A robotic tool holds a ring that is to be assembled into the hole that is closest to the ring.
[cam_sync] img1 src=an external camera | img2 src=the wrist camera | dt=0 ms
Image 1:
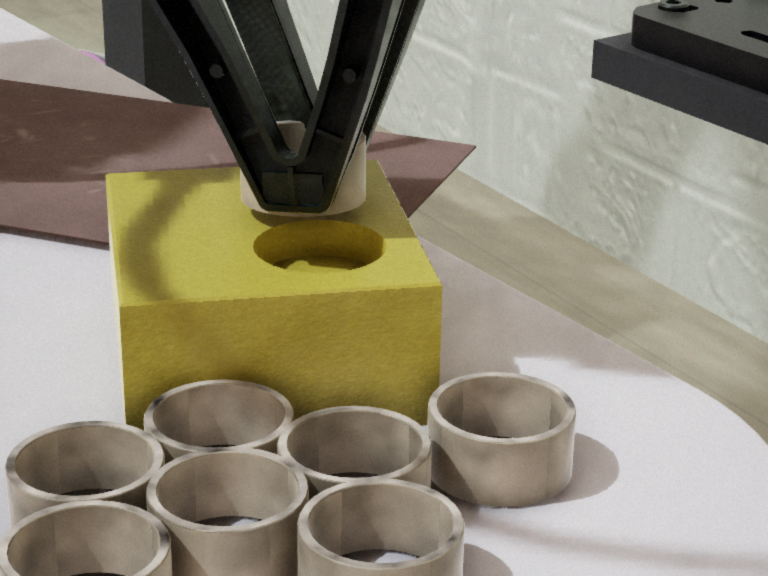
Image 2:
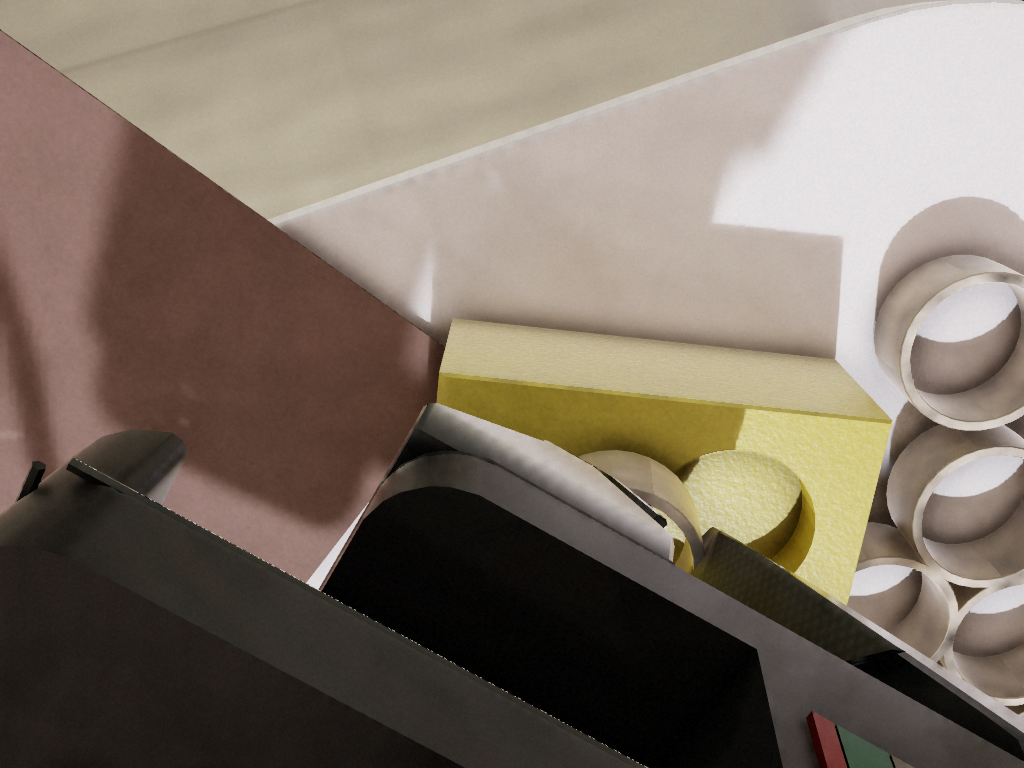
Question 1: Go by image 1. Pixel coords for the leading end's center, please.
[303, 197]
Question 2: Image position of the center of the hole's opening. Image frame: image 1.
[319, 245]
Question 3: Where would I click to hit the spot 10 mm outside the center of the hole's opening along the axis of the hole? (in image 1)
[319, 197]
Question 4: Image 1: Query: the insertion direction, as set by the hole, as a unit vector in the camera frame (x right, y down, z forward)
[-0.01, 0.91, 0.42]
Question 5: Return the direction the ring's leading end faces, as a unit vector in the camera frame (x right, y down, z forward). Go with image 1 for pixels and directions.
[-0.01, 0.94, 0.35]
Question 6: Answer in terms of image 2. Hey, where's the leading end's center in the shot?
[612, 528]
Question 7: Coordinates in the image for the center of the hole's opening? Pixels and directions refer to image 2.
[729, 528]
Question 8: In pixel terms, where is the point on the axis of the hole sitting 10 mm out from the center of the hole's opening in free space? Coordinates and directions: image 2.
[742, 560]
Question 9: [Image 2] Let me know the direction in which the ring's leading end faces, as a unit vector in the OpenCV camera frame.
[0.08, -0.31, 0.95]
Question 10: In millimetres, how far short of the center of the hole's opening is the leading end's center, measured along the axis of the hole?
3 mm
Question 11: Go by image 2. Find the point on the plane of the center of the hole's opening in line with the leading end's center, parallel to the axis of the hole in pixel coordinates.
[611, 520]
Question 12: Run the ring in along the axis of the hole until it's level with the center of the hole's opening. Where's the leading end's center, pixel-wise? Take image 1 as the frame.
[303, 210]
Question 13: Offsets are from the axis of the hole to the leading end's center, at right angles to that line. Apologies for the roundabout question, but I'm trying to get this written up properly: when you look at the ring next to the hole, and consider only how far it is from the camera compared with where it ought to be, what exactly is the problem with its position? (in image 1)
It's too far from the camera
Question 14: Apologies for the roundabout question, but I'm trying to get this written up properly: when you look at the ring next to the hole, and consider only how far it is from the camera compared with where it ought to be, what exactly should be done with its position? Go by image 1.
Move it closer to the camera
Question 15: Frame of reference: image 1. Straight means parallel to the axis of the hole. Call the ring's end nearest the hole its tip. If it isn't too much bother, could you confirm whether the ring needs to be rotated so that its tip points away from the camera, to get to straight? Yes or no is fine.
Yes
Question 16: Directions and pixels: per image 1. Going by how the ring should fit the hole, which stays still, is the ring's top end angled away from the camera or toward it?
The top end is angled 4 degrees away from the camera.
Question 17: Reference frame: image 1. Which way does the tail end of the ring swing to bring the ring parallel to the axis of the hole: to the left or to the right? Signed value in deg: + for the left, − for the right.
0
